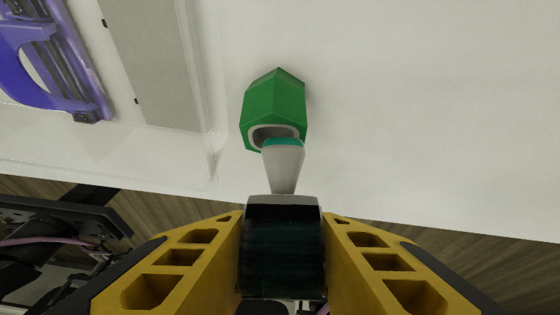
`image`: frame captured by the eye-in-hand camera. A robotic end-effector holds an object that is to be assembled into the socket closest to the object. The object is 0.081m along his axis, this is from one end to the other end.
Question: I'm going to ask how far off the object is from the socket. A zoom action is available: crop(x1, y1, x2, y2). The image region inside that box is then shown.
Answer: crop(90, 5, 400, 315)
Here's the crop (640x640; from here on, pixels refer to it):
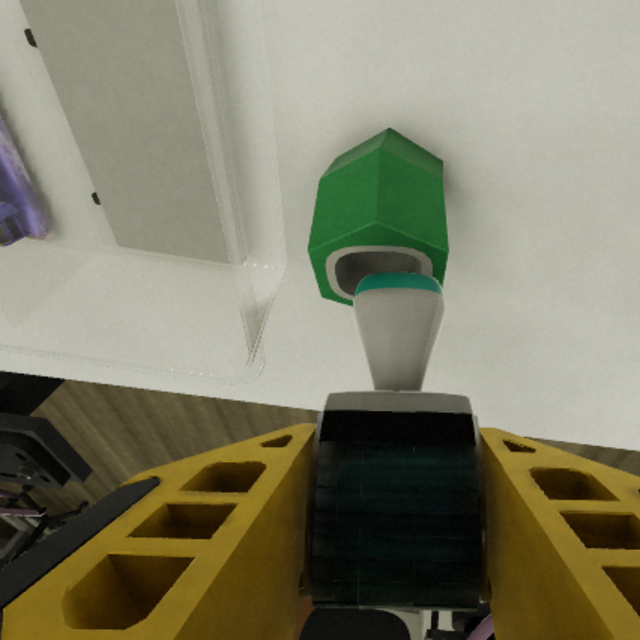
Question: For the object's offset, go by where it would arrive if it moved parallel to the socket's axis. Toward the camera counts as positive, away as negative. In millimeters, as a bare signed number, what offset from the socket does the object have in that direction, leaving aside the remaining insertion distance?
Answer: 1.9
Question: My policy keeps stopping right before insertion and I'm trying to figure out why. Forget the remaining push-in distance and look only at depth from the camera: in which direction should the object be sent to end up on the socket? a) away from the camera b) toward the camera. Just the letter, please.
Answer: a
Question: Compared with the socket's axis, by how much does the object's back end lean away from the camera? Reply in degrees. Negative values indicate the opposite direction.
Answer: -0.7
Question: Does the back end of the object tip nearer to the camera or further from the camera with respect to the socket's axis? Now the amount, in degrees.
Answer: nearer, 0.7°
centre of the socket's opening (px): x=379, y=277
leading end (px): x=399, y=287
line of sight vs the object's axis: 53.5°
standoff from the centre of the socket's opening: 5.2 mm
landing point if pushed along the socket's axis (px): x=399, y=273
